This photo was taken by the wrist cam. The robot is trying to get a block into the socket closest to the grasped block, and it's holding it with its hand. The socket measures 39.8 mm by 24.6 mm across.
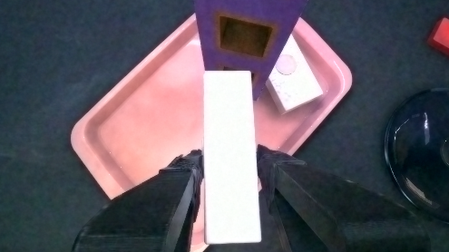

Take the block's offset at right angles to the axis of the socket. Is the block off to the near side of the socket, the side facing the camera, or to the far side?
far
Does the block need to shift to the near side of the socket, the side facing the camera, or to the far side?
near
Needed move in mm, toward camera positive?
2 mm
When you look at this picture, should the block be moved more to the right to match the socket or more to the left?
right
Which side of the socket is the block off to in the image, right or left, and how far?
Left, 3 mm
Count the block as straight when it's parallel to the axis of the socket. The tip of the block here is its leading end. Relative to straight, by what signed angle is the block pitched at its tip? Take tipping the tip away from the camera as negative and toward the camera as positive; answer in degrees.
-9.2°
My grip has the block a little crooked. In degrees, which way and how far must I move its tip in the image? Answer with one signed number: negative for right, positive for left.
-14.7°
